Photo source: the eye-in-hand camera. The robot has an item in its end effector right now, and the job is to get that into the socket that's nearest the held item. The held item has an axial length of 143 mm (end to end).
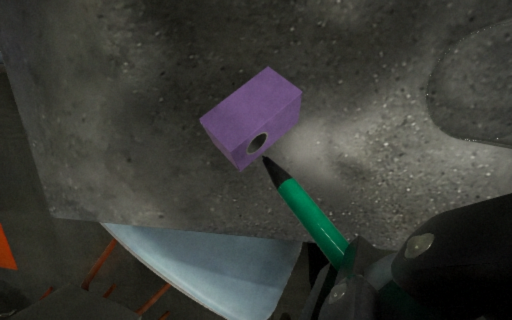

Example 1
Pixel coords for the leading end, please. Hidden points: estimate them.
[262, 156]

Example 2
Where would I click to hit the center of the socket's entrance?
[257, 143]

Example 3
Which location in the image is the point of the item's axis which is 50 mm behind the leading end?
[321, 229]

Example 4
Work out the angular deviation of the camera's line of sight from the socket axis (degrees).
66°

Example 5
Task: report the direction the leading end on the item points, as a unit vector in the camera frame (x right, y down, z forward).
[-0.47, -0.63, 0.62]

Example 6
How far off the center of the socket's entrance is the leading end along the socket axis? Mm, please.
8 mm

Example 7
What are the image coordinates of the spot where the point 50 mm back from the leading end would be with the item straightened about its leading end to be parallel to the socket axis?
[333, 224]

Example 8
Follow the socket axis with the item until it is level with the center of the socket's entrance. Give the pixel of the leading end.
[253, 147]

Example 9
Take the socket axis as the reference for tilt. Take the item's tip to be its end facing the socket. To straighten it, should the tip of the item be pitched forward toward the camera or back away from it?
The tip should be pitched forward toward the camera.

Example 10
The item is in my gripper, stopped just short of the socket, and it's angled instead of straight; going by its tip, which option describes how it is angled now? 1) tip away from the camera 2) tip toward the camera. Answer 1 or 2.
1
